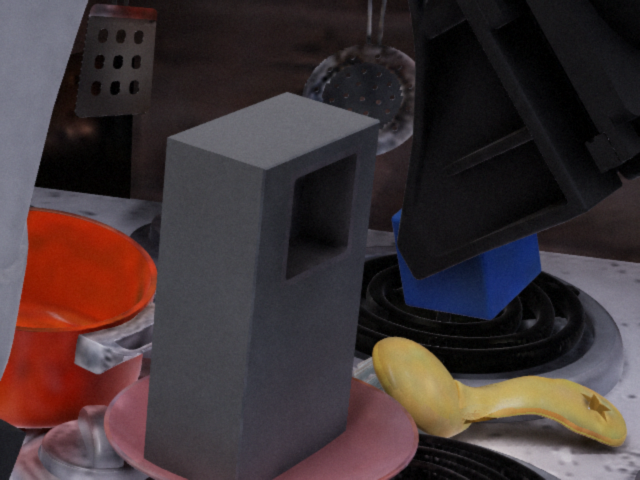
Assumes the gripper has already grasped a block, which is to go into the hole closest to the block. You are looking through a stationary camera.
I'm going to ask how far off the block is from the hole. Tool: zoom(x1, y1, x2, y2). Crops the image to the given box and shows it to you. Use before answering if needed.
zoom(140, 60, 530, 450)
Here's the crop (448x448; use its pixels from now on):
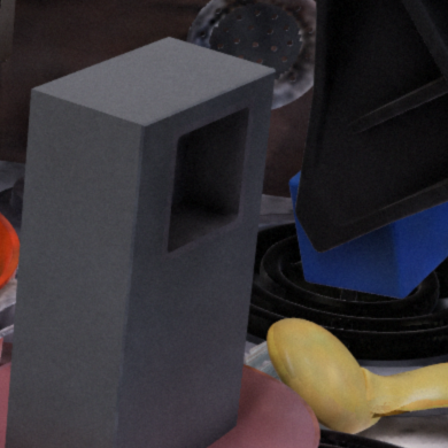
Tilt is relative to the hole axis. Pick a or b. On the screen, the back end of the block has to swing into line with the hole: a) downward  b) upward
a
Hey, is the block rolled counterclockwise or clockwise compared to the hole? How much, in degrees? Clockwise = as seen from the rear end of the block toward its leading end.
12° counterclockwise
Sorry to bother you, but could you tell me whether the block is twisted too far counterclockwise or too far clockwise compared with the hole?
Counterclockwise
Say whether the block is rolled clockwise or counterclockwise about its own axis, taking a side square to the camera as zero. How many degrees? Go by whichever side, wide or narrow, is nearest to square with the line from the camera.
32° counterclockwise
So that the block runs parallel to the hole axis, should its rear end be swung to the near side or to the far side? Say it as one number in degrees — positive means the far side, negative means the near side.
5
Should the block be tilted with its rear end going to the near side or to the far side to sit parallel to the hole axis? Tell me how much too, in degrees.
5° to the far side
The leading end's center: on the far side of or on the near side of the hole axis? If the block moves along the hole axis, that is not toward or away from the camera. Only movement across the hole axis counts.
near side
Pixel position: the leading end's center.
x=325, y=204
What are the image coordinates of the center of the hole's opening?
x=208, y=179
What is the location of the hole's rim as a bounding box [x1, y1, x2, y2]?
[166, 105, 249, 254]
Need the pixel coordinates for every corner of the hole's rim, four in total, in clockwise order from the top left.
x=178, y=137, x=249, y=105, x=237, y=219, x=166, y=254
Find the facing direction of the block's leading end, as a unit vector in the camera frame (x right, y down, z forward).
[-0.82, -0.13, 0.55]
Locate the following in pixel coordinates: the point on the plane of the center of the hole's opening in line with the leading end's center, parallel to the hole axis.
x=209, y=166
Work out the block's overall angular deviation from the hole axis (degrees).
9
